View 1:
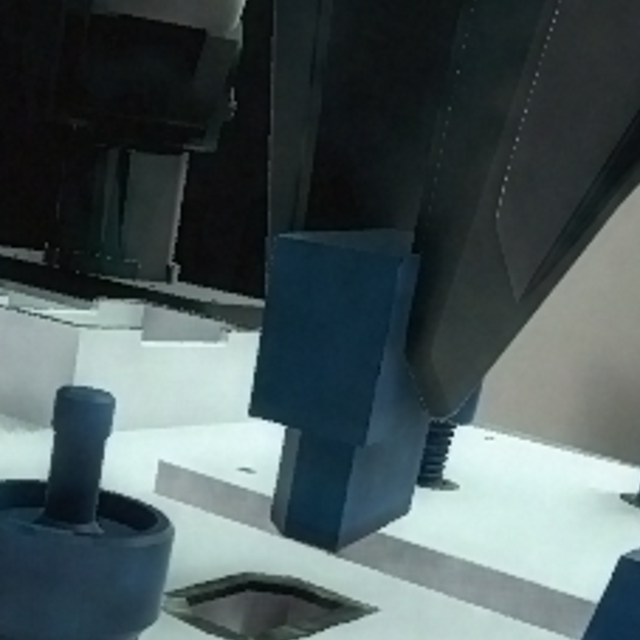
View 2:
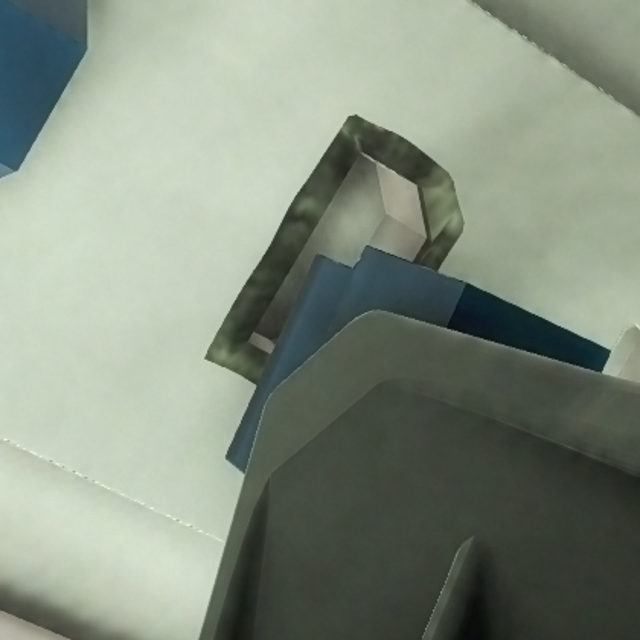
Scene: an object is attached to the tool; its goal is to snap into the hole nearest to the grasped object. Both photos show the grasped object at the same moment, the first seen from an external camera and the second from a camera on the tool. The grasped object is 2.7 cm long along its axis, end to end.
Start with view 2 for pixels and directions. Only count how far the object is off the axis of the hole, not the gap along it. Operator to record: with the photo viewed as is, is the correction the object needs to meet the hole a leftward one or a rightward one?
Rightward
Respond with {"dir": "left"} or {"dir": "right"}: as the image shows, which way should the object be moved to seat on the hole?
{"dir": "right"}
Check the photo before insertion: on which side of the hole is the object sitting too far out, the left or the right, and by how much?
The left, 6.0 mm
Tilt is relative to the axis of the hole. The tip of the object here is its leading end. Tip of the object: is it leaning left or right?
Left.
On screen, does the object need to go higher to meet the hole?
Yes
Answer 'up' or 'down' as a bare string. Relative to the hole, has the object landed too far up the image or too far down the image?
down
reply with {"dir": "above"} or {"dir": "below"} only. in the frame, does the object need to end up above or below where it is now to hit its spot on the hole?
{"dir": "above"}
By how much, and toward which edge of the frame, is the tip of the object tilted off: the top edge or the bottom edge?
5° toward the bottom edge
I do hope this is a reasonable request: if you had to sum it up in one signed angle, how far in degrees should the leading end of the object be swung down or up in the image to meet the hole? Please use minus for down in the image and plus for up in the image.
+5°
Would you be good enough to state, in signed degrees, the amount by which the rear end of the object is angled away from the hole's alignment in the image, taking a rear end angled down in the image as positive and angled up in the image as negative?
-5°
